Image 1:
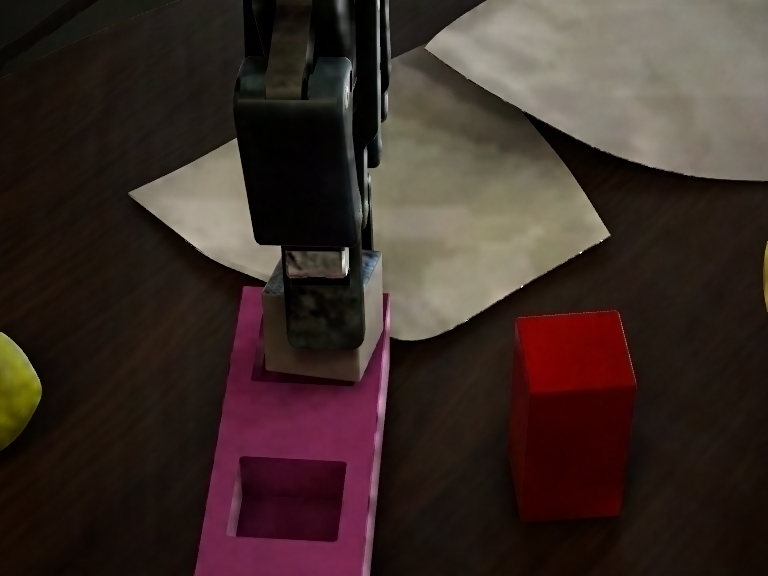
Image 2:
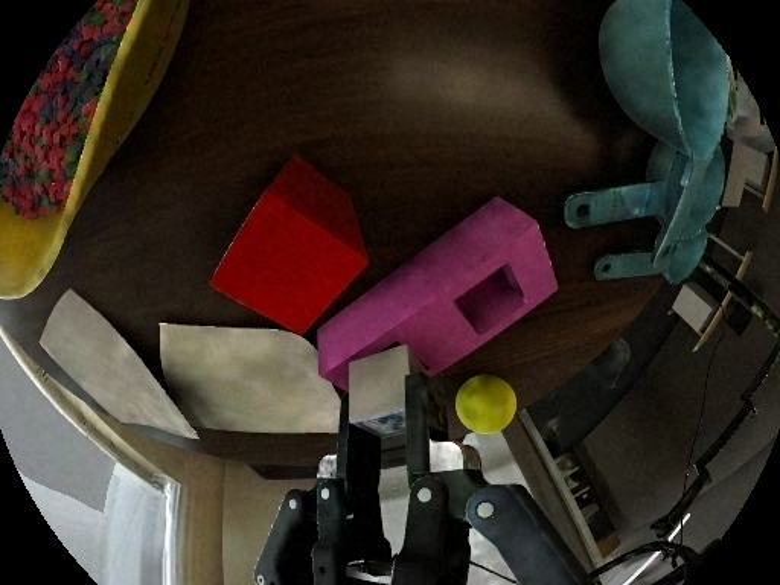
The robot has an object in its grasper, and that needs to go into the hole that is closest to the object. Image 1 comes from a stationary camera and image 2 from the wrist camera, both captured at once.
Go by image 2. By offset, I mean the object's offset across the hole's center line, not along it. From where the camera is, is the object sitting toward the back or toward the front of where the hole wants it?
front

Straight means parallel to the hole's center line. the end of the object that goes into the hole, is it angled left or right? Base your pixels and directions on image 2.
right

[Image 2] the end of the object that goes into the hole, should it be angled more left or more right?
left

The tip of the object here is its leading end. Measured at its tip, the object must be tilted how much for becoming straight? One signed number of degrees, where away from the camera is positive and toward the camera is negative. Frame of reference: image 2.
+7°

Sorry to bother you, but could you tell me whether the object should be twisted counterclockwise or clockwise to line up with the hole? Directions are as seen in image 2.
Counterclockwise

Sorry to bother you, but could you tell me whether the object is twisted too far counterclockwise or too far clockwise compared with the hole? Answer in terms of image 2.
Clockwise
